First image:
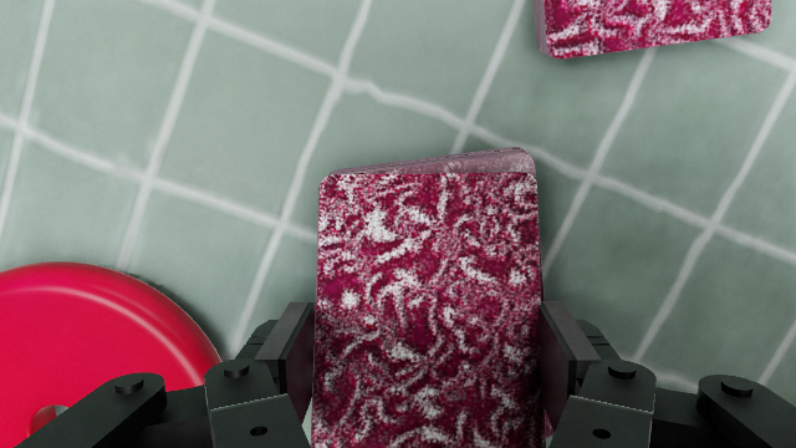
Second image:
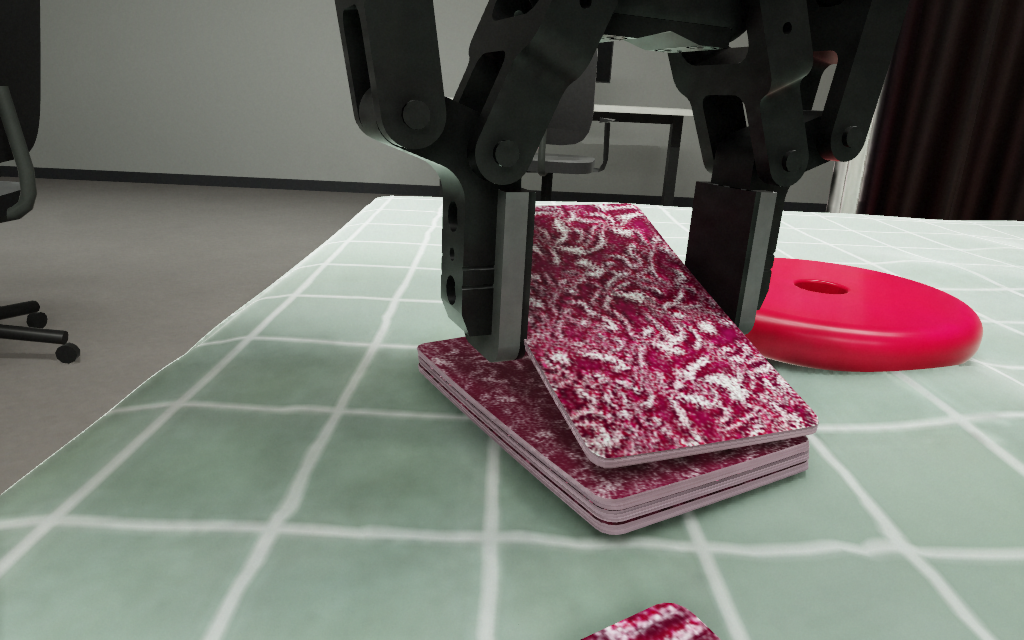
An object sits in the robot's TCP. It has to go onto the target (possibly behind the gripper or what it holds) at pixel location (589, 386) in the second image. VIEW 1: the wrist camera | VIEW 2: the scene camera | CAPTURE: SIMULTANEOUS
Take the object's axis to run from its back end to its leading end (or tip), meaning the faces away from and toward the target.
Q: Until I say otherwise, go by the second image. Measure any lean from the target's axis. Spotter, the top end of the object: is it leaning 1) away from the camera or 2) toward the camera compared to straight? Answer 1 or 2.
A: 2
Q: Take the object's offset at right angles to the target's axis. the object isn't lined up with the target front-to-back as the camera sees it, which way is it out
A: back, away from the camera
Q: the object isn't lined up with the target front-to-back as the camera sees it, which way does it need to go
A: forward, toward the camera
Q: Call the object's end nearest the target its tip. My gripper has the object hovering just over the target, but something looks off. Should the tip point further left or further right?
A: Further right.
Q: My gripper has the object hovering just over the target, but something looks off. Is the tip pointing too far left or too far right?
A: Too far left.
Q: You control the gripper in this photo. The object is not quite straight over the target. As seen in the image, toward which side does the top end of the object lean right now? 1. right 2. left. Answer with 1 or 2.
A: 1
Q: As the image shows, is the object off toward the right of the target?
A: Yes
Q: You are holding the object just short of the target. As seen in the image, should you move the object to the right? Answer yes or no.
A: No
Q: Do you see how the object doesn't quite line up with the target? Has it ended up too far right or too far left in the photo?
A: It's ended up too far right.
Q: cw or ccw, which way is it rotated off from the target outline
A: cw
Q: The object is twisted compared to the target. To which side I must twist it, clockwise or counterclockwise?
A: Counterclockwise
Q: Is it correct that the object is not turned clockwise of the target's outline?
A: No
